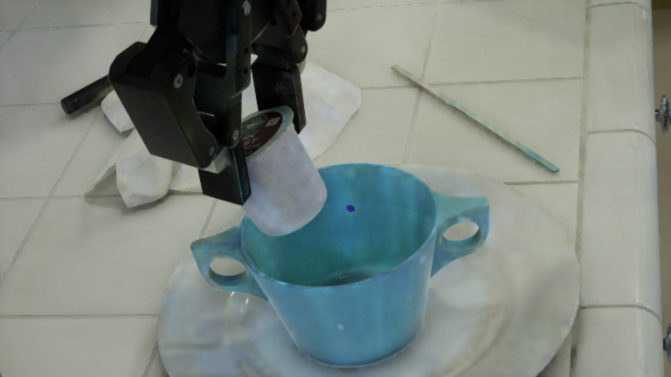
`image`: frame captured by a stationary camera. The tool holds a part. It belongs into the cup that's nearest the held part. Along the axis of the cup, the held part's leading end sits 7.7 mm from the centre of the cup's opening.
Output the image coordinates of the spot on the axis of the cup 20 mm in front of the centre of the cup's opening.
(330, 188)

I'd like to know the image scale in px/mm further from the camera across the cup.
1.2

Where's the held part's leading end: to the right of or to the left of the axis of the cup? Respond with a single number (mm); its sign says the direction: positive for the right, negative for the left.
-18.3

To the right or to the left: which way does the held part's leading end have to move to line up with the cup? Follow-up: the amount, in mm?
Right, 18.3 mm

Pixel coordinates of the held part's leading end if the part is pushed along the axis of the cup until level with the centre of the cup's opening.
(299, 225)

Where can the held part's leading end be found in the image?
(296, 213)

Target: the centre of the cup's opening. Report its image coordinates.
(337, 221)

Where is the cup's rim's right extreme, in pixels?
(434, 200)

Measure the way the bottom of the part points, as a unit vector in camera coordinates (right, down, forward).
[0.50, 0.76, 0.42]

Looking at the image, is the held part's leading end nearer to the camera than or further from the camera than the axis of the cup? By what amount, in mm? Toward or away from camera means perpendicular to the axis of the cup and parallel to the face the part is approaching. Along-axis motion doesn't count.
Further, 3.4 mm

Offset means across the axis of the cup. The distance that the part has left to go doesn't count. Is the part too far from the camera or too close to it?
Too far from the camera, by 3.4 mm.

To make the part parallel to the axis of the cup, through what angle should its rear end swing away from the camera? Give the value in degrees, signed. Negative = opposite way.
-9

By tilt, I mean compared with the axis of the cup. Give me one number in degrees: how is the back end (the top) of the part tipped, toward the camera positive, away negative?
-9°

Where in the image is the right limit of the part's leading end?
(328, 194)

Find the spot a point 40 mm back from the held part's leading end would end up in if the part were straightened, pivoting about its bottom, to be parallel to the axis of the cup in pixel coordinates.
(280, 144)

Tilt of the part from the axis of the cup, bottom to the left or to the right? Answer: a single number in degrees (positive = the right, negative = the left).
+20

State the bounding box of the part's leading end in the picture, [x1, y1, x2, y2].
[264, 188, 328, 238]
